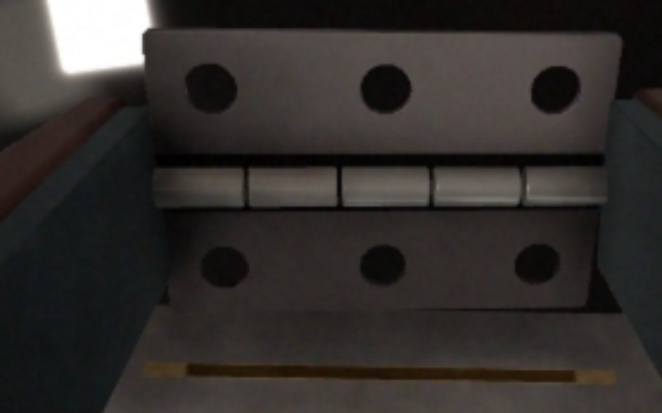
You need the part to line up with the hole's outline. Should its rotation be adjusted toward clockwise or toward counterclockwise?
It should be adjusted toward clockwise.

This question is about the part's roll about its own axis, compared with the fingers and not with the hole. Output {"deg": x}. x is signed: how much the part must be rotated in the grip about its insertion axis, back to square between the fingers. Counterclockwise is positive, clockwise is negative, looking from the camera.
{"deg": -2.3}

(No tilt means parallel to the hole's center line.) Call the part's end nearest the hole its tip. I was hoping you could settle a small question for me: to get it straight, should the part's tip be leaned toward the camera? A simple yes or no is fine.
No
